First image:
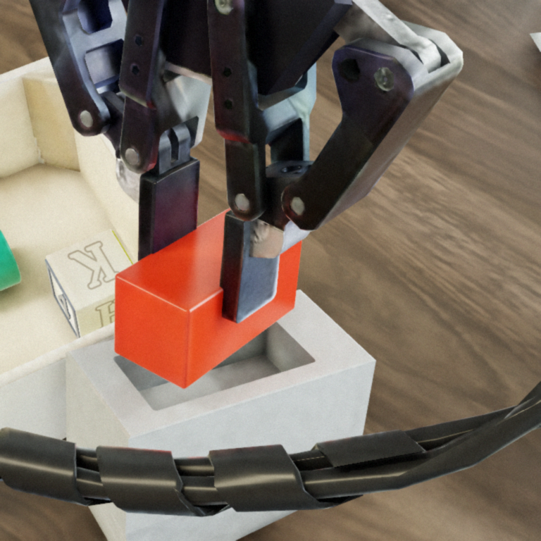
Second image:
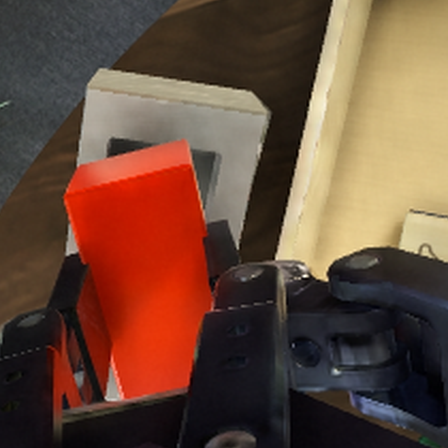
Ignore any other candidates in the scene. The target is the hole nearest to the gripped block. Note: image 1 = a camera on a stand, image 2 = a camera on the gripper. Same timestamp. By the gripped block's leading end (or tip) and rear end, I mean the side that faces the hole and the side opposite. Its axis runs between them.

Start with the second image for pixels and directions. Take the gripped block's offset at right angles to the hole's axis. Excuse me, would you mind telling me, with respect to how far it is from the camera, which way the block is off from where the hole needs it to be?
Too near the camera

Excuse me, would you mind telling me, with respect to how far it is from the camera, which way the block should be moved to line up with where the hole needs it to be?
Farther from the camera

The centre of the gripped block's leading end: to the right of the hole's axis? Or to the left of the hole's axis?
Right

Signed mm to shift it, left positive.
3.0 mm

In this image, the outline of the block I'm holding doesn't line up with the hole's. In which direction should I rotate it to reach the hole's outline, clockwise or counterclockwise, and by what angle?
Clockwise, 22.6°.

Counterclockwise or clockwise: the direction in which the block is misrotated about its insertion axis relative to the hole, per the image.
counterclockwise
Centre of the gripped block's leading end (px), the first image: (207, 330)
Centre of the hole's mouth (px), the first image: (215, 359)
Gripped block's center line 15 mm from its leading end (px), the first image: (210, 292)
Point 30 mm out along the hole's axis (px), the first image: (221, 284)
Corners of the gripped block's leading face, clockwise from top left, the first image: (112, 353), (228, 277), (295, 309), (183, 392)
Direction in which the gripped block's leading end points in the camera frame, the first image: [-0.09, 0.84, 0.54]
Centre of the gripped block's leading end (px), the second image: (157, 259)
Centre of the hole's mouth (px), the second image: (147, 251)
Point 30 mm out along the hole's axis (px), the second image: (144, 293)
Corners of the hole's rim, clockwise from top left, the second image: (108, 136), (222, 153), (182, 355), (80, 339)
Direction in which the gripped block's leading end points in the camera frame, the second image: [0.08, -0.36, 0.93]
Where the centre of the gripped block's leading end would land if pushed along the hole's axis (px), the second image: (158, 246)
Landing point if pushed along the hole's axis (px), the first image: (205, 356)
